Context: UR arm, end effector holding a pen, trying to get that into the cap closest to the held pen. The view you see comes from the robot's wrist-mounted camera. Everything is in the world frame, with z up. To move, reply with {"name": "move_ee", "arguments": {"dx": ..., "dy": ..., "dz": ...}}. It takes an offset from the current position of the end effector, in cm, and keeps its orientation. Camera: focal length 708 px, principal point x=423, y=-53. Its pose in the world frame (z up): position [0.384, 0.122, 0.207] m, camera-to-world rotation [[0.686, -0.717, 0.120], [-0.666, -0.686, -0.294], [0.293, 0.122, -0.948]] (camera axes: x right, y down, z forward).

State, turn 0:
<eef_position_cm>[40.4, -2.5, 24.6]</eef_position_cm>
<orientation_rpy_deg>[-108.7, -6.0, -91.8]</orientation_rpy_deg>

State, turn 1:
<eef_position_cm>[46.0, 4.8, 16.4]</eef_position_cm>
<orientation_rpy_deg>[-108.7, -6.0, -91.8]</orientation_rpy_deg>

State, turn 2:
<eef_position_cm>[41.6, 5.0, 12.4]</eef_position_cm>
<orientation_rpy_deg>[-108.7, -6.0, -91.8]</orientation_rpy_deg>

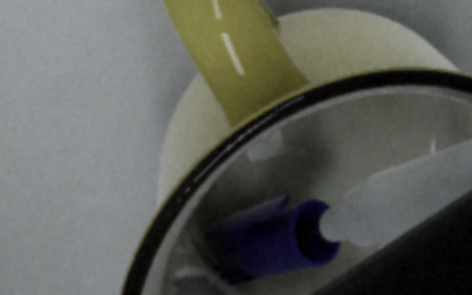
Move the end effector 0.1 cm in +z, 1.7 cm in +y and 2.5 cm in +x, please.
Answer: {"name": "move_ee", "arguments": {"dx": 2.5, "dy": 1.7, "dz": 0.1}}

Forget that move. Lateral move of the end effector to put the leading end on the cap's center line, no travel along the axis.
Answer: {"name": "move_ee", "arguments": {"dx": 0.2, "dy": -0.4, "dz": -0.2}}

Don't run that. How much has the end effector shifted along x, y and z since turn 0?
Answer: [1.2, 7.5, -12.2]
